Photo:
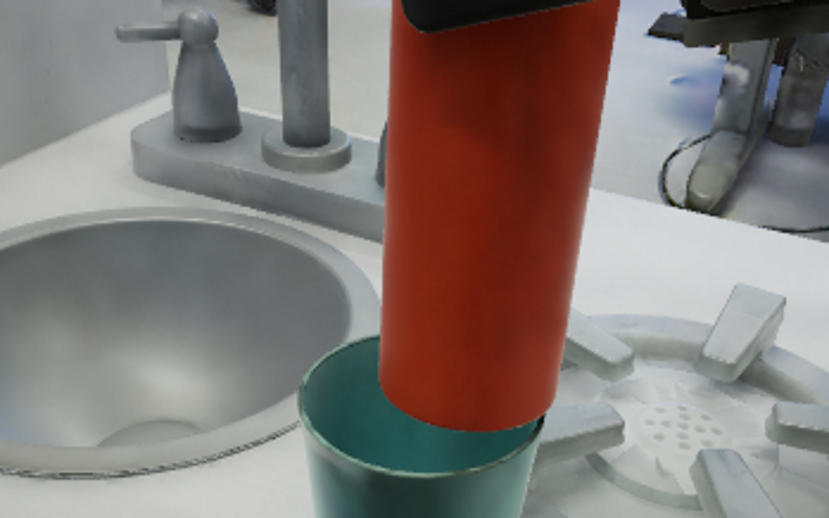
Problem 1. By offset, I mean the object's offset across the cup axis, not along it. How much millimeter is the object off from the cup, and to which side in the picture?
8.4 mm to the right
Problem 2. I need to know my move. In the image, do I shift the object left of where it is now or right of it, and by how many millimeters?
Left of it, 8.4 mm
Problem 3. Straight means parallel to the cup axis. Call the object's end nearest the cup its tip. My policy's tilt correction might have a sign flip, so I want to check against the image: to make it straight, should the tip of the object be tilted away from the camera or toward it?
The tip should be tilted away from the camera.
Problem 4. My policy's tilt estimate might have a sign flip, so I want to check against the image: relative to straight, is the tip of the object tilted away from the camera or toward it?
The tip is tilted toward the camera.
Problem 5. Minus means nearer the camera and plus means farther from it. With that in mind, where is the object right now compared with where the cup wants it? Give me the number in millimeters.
+2.0 mm
